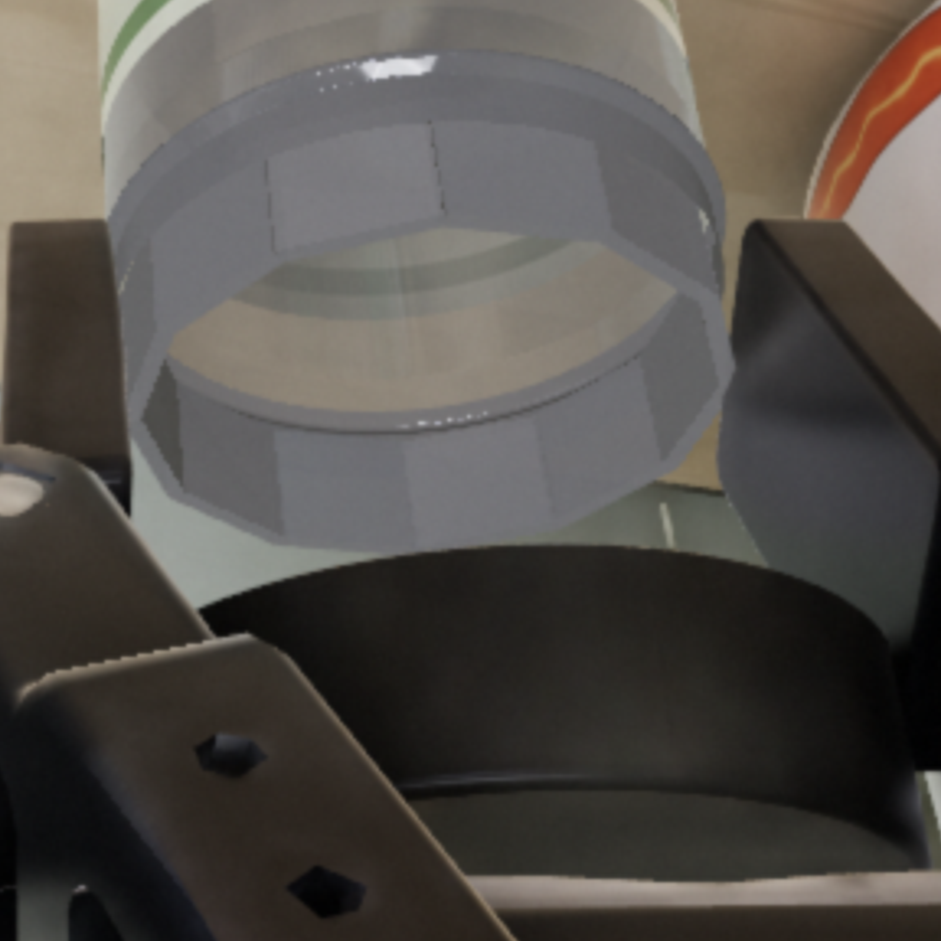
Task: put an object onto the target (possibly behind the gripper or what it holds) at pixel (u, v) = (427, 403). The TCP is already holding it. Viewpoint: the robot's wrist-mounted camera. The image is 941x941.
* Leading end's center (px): [481, 703]
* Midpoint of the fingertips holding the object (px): [409, 332]
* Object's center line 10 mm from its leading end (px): [500, 860]
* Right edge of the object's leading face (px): [893, 669]
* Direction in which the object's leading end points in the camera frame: [-0.02, -0.84, 0.55]
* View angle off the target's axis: 57°
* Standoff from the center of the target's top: 27 mm
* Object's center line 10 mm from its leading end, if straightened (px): [504, 854]
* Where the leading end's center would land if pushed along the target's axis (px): [431, 357]
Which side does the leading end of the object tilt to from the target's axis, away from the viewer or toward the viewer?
Toward
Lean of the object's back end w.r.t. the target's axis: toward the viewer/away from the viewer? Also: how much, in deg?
Away, 6°
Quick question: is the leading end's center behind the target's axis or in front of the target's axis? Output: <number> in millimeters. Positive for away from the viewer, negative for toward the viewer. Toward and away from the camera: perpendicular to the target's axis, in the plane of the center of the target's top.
-6
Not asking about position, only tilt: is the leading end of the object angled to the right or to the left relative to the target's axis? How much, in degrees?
Right, 1°
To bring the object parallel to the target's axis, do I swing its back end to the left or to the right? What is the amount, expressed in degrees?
Right, 1°
